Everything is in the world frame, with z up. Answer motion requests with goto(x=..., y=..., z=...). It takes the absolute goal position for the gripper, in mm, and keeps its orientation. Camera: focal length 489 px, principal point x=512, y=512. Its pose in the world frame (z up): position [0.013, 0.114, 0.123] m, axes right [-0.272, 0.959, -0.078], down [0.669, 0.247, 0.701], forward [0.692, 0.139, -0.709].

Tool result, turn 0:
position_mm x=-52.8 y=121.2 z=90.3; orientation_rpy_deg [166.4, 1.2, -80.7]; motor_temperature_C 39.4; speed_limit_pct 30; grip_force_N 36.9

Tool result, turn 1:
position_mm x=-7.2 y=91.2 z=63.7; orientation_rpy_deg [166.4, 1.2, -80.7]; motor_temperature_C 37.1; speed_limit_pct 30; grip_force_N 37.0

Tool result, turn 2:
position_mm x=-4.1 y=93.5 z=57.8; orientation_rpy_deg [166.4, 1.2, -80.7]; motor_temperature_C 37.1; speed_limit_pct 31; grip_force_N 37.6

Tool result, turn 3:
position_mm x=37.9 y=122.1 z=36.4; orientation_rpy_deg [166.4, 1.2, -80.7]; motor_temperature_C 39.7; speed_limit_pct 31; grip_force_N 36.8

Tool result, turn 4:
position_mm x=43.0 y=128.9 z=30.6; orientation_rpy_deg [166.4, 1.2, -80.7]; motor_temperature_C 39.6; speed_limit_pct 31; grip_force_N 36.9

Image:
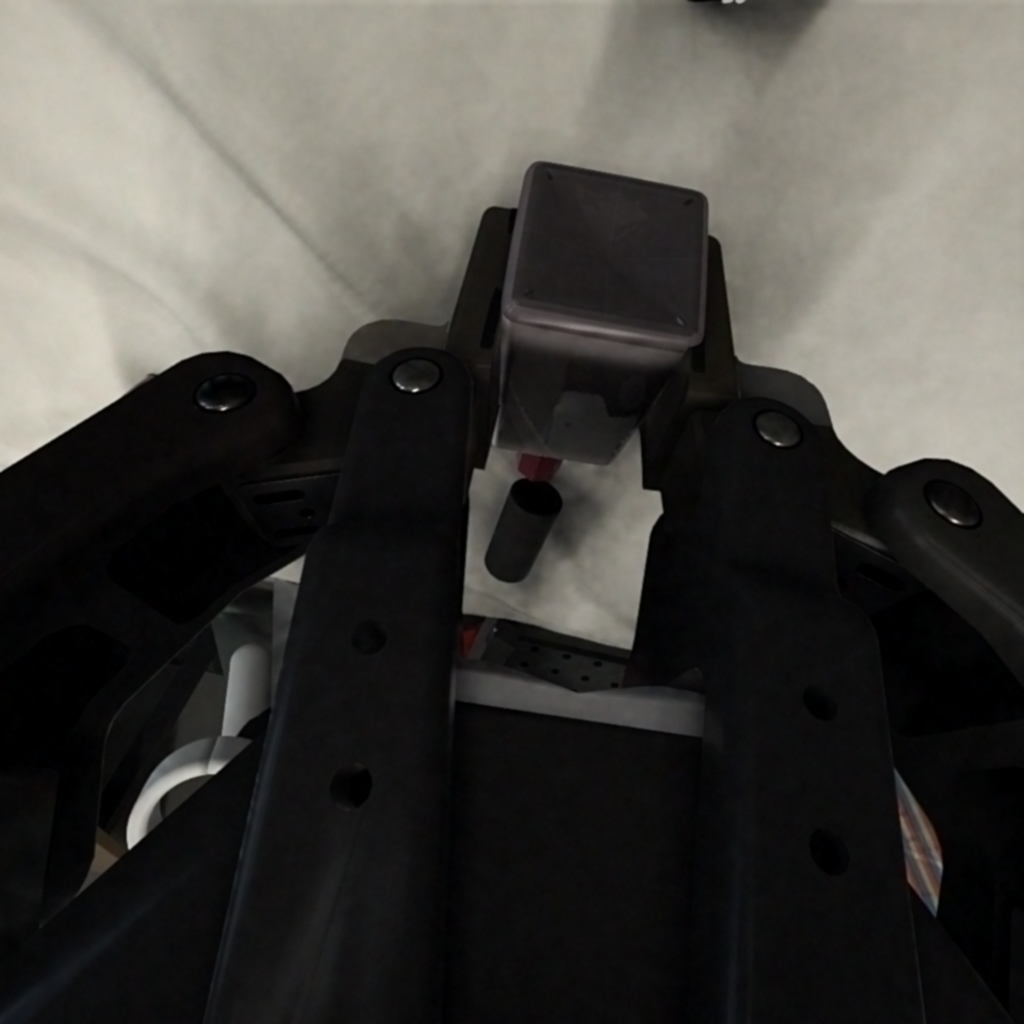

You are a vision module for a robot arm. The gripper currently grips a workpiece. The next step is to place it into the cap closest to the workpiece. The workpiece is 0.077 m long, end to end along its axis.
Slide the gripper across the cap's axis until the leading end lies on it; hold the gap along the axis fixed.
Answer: goto(x=43.0, y=132.8, z=30.5)

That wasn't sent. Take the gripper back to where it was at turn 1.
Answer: goto(x=-7.2, y=91.2, z=63.7)
